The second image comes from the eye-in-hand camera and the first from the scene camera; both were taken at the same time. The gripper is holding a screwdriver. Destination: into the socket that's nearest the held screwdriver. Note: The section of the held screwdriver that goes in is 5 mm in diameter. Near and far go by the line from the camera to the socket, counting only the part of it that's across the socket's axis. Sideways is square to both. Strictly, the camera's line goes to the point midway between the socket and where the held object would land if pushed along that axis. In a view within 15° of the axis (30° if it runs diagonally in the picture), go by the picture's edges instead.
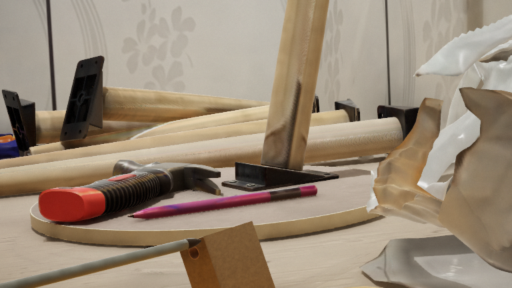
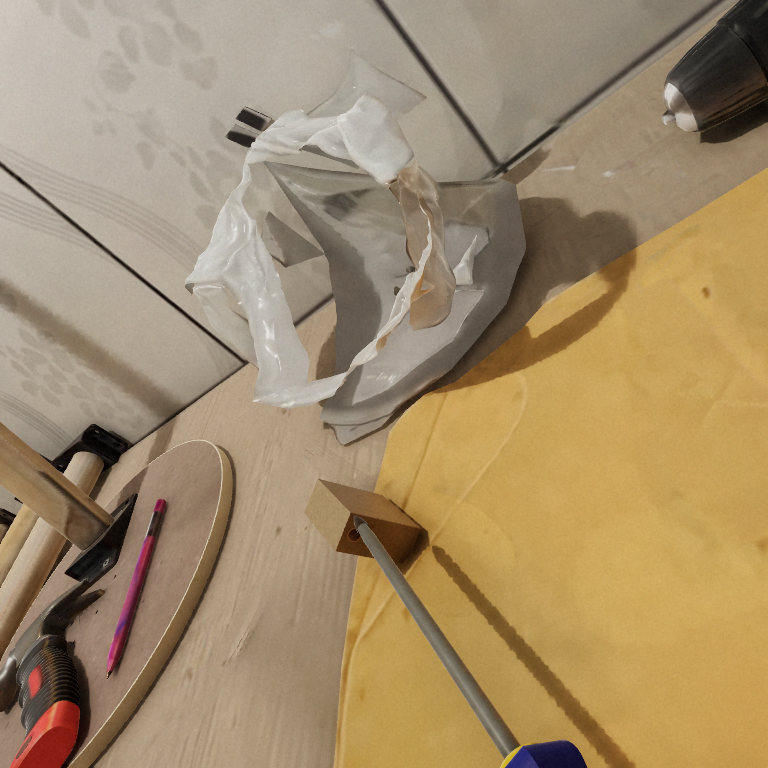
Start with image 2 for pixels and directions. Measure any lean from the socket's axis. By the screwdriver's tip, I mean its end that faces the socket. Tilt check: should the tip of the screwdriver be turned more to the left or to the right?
left

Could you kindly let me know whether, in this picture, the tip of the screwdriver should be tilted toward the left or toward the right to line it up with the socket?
The tip should be tilted toward the left.

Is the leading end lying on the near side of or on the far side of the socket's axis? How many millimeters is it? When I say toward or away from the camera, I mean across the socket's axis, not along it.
near side, 7.8 mm

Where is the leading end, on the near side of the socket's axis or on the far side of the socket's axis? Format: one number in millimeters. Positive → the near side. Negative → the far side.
7.8
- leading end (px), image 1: (200, 240)
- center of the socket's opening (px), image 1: (193, 252)
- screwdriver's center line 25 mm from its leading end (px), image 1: (161, 250)
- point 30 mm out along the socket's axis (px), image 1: (152, 266)
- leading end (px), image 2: (355, 516)
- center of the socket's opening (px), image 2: (354, 534)
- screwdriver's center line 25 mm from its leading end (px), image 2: (376, 549)
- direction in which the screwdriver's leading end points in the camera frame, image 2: [-0.36, -0.28, 0.89]
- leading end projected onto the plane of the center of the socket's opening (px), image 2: (353, 514)
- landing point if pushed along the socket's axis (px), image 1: (203, 239)
